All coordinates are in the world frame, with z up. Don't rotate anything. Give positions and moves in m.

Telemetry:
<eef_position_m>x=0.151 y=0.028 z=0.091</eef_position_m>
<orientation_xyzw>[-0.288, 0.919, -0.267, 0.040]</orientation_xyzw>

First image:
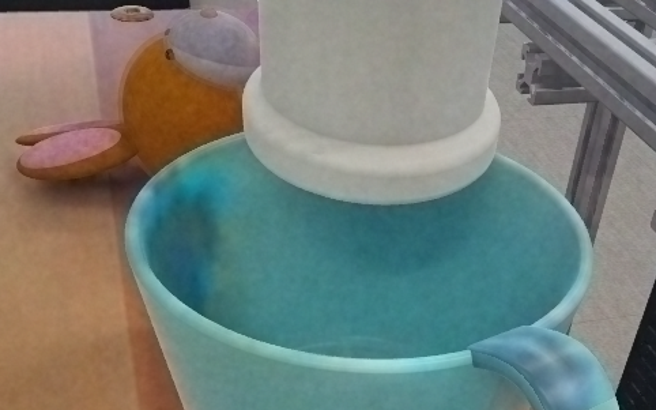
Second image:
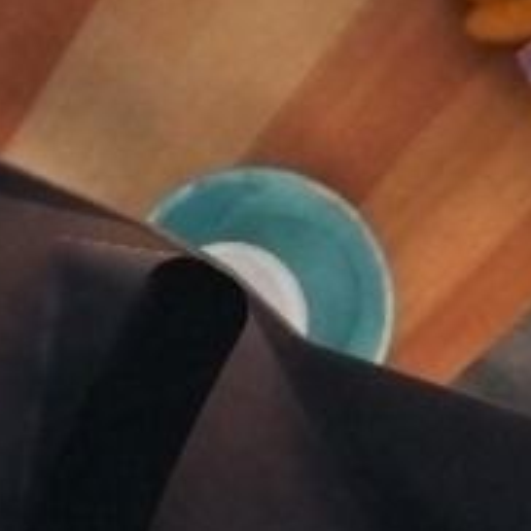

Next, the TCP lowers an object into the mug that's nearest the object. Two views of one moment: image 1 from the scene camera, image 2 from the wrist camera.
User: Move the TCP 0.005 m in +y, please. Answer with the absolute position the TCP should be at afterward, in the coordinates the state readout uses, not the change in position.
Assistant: x=0.151 y=0.033 z=0.091

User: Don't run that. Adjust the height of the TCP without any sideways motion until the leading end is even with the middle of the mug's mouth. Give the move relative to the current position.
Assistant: x=0.000 y=0.000 z=-0.011

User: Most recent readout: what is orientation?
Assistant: [-0.288, 0.919, -0.267, 0.040]
